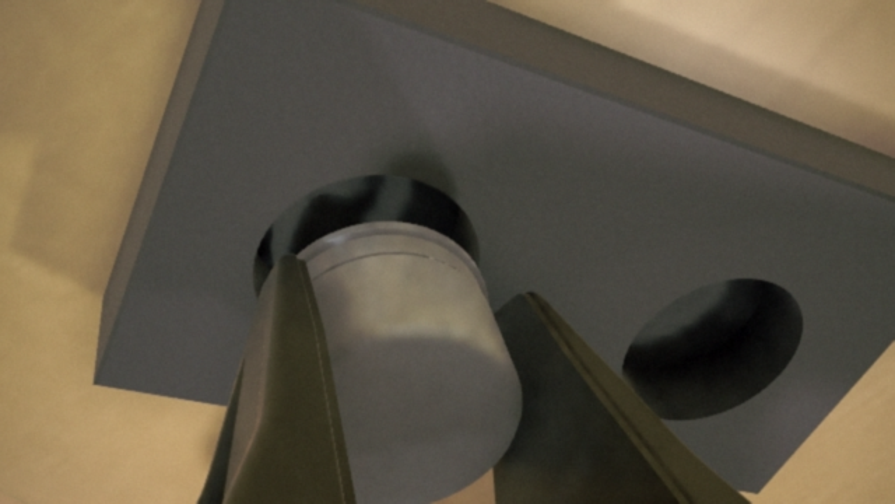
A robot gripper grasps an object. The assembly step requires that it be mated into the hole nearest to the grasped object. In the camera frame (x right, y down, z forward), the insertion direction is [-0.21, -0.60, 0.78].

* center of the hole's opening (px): x=368, y=271
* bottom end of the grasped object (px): x=377, y=315
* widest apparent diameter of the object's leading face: 223 px
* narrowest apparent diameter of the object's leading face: 176 px
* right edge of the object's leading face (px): x=485, y=290
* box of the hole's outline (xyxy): [252, 174, 478, 355]
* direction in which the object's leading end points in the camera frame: [-0.19, -0.54, 0.82]
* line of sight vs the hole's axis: 39°
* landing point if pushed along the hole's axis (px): x=371, y=289
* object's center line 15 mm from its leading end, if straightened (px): x=394, y=389
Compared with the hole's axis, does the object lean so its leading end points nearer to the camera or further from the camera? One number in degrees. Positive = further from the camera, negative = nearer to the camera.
4
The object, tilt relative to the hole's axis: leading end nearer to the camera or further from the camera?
further
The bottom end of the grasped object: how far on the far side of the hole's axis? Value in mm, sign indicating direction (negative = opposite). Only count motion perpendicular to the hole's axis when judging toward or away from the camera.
3.4
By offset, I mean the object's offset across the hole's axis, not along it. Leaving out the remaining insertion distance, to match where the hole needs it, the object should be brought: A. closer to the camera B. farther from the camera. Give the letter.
A
